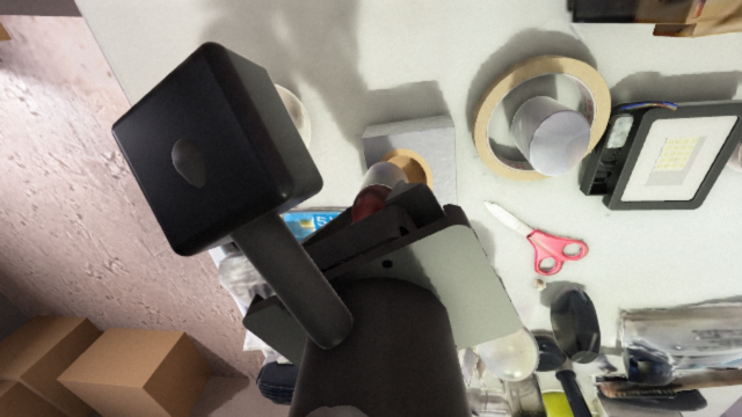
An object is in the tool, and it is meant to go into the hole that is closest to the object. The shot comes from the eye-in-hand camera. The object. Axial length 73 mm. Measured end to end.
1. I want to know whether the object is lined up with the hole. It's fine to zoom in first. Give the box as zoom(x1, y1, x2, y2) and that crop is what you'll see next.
zoom(340, 110, 490, 260)
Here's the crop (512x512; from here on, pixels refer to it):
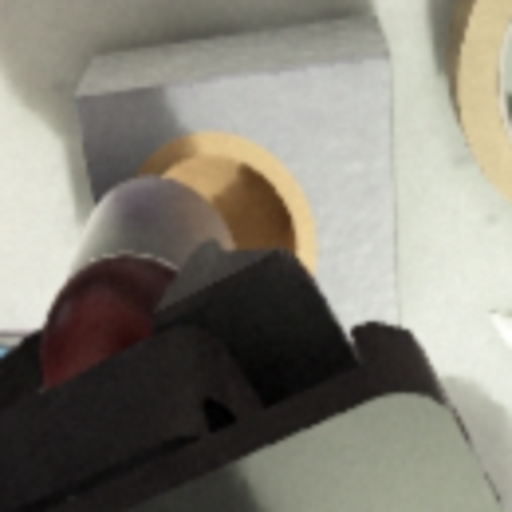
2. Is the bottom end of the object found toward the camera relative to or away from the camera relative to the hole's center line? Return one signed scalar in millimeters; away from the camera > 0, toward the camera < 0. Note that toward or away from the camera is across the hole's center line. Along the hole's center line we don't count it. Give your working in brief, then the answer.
Leading end at (159, 274), hole at (216, 248)
Gap along the axis ≈ 15.4 mm
Pushed straight in, it lands at (164, 246)
Its miss has a component of 4.3 px away from the camera
Scale that way ≈ 3.43 px/mm
Offset = 4.3 / 3.43 = 1.3 mm
Answer: +1.3
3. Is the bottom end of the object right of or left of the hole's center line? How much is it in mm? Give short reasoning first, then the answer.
Leading end at (159, 274), hole at (216, 248)
Gap along the axis ≈ 15.4 mm
Pushed straight in, it lands at (164, 246)
Its miss has a component of 51.9 px left
Scale that way ≈ 3.81 px/mm
Offset = 51.9 / 3.81 = 13.6 mm
Answer: left, 13.6 mm
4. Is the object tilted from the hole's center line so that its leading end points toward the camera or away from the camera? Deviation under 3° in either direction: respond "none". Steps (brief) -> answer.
If it were straight, the object would be seen about 29° from end-on
It's seen about 18° from end-on
Its tail end leans 29 - 18 = 11° toward the camera, so its leading end points away from the camera
Answer: away
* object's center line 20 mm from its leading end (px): (153, 300)
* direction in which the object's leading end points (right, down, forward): [0.12, -0.36, 0.93]
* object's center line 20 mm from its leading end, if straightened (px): (151, 315)
